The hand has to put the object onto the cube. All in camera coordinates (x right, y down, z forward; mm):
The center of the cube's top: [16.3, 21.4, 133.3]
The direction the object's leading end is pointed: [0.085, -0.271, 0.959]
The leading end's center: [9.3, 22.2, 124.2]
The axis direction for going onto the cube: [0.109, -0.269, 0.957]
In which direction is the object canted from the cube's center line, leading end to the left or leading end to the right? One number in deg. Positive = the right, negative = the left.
-1

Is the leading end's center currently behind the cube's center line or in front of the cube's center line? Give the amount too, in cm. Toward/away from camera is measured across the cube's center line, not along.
In front, 0.17 cm

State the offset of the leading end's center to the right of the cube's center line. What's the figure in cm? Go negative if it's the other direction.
-0.59

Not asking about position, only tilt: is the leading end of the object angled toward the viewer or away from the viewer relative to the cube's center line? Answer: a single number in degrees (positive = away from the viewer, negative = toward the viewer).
0
